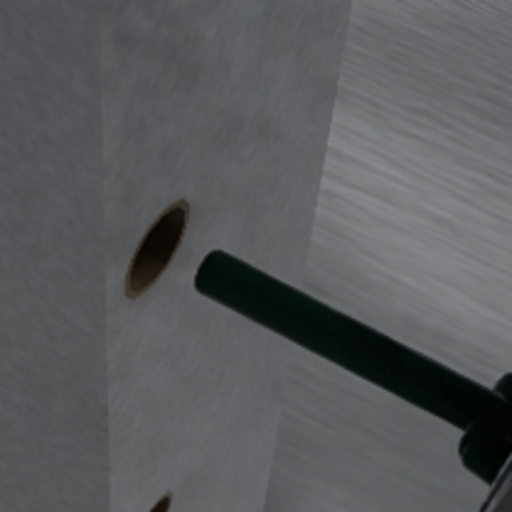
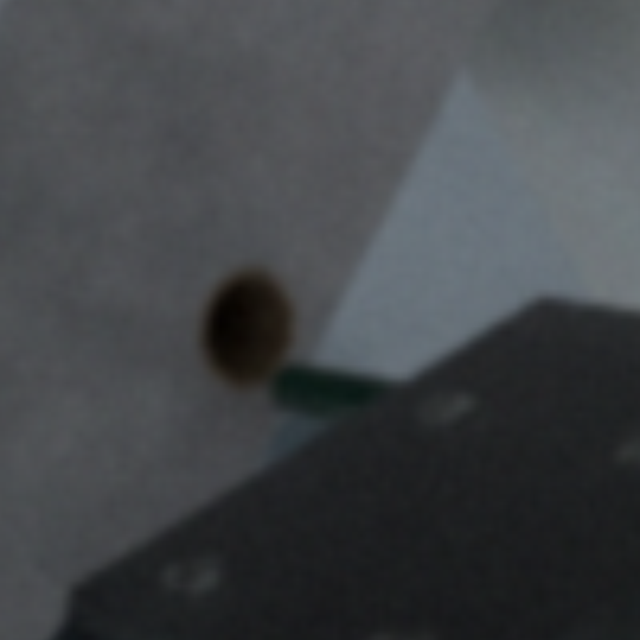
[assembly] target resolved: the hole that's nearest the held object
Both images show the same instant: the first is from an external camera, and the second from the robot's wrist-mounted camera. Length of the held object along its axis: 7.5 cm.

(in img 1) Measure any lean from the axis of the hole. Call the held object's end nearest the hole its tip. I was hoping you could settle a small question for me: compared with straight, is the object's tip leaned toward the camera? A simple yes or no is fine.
Yes
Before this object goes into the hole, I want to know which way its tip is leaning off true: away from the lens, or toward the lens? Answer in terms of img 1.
Toward the lens
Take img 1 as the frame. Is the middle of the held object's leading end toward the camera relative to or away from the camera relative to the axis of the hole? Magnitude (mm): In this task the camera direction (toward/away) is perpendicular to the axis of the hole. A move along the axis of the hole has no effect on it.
Toward, 3.8 mm
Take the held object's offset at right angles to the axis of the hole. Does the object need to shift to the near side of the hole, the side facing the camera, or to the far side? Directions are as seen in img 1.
far
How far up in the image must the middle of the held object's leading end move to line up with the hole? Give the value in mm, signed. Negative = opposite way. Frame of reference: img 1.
-0.6
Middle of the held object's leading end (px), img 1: [201, 266]
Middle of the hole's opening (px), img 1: [157, 249]
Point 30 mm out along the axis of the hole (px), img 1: [436, 402]
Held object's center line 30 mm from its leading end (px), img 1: [491, 428]
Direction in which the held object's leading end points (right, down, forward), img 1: [-0.87, -0.49, 0.11]
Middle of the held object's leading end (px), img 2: [284, 386]
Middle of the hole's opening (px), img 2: [248, 329]
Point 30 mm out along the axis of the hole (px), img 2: [507, 410]
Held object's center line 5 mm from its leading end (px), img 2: [324, 396]
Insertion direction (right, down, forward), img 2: [-0.69, -0.22, 0.69]
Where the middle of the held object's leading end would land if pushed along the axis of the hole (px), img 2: [241, 372]
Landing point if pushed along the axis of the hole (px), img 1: [148, 237]
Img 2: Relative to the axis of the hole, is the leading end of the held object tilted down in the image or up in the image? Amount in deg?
Down, 4 degrees
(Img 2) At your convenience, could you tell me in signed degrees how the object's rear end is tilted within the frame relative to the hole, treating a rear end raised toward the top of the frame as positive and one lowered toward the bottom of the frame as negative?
+4°
